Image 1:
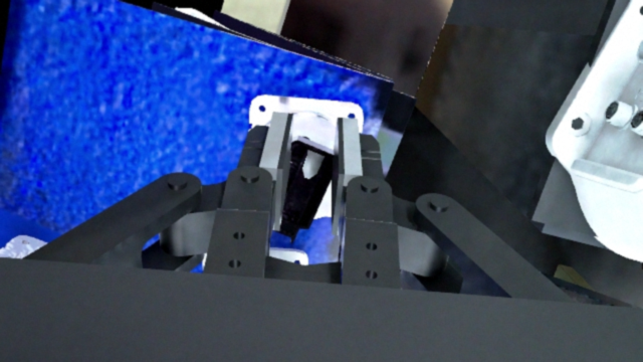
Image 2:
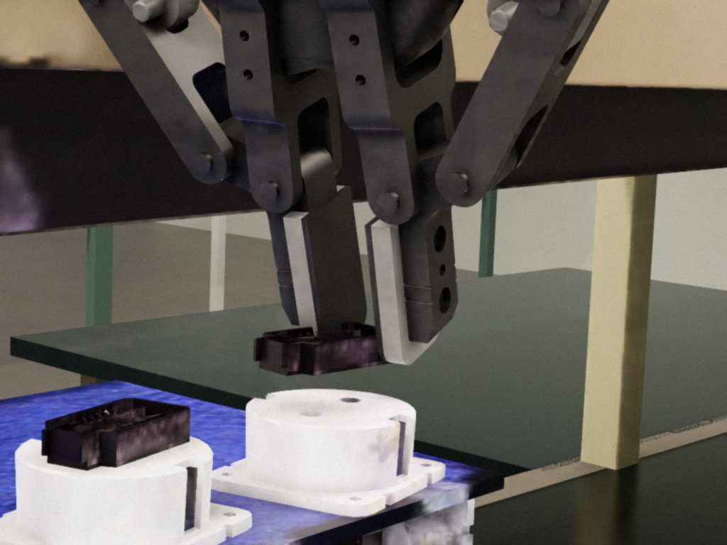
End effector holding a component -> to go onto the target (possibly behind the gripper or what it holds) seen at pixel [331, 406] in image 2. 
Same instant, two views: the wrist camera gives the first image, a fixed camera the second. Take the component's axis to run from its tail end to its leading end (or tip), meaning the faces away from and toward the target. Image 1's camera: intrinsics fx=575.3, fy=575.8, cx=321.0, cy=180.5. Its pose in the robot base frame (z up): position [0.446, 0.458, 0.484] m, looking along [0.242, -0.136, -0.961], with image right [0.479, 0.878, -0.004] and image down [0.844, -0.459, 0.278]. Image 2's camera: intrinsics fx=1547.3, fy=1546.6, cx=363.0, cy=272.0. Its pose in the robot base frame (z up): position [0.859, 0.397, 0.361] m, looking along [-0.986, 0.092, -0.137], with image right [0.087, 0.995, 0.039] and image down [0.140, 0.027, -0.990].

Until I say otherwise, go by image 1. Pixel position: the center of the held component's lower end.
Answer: (298, 185)
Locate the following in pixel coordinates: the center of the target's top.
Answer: (301, 168)
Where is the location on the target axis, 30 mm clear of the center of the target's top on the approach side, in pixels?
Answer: (298, 192)
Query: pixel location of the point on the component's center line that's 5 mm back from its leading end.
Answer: (298, 189)
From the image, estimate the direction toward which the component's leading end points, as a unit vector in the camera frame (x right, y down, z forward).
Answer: [0.00, -0.29, 0.96]
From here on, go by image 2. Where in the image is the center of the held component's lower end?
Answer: (325, 363)
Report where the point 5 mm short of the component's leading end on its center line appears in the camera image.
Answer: (325, 343)
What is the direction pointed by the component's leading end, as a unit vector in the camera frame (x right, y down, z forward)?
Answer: [-0.04, 0.99, 0.15]
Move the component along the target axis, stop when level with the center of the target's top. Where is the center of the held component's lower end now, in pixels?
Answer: (323, 409)
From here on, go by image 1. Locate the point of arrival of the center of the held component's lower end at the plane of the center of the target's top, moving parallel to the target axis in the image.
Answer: (300, 176)
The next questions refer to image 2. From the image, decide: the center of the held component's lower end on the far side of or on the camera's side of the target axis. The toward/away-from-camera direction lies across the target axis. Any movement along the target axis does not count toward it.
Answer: camera's side
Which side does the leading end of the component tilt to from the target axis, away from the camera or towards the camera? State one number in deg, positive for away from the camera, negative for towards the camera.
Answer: +1
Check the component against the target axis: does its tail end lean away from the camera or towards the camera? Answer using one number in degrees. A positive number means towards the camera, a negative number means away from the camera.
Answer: +1
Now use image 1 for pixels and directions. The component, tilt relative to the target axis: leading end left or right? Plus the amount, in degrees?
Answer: 0 degrees
